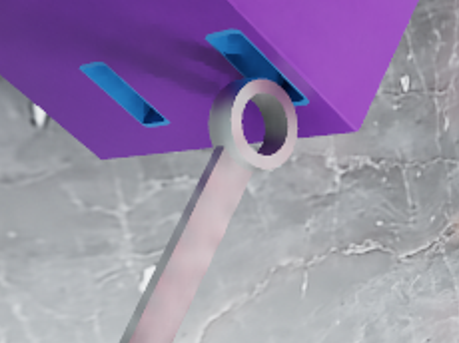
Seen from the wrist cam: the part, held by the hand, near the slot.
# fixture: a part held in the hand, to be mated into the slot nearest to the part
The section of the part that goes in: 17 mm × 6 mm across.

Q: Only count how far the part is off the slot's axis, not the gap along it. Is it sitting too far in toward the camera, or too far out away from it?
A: Too far out away from it
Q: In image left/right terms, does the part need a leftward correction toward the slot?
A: Yes
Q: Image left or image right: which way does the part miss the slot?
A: Image right
